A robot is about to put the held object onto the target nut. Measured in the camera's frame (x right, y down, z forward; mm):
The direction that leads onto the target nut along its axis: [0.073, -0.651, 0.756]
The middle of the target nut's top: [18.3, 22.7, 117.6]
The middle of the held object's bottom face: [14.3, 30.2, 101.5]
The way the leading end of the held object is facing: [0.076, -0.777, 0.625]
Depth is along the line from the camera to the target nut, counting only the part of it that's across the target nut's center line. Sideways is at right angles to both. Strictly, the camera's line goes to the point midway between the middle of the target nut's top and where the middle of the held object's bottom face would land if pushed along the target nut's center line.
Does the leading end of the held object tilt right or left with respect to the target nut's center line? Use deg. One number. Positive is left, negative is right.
-1

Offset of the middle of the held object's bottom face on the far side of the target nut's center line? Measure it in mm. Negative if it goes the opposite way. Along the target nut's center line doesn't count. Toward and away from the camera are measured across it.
-5

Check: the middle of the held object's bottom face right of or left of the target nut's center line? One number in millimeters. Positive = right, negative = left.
-2

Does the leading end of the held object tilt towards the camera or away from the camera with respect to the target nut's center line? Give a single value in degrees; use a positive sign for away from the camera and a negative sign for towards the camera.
-10
